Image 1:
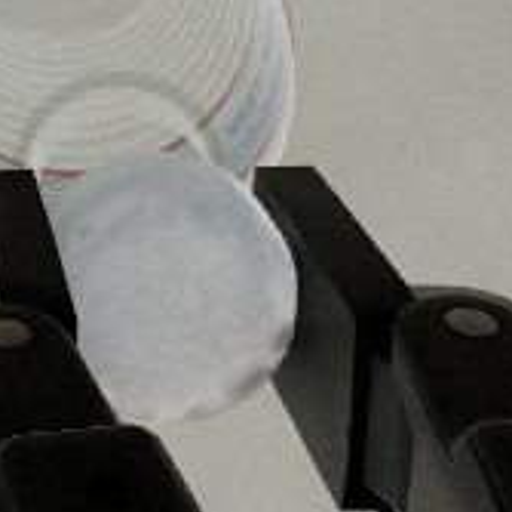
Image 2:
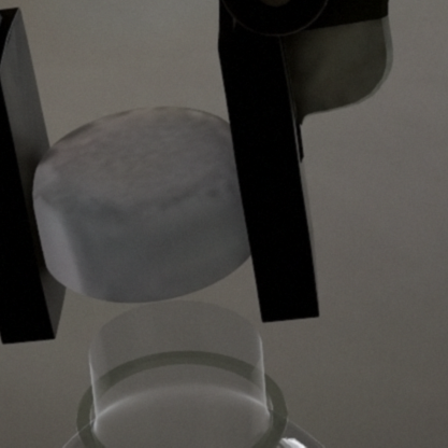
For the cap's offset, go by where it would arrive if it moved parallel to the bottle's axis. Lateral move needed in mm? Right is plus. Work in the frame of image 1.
-1.1 mm

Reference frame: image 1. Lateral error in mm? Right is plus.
1.1 mm

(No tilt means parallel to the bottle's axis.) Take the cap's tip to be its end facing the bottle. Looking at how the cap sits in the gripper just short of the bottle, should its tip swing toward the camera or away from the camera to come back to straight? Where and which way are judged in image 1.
Its tip should swing 2° toward the camera.

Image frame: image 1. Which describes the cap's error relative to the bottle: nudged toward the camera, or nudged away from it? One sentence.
It's nudged away from the camera.

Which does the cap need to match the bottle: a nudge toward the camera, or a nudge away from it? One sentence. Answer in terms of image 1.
It needs a nudge toward the camera.

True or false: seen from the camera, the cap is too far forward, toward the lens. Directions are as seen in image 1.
False

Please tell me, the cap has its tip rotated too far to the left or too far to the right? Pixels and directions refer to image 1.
Too far to the left.
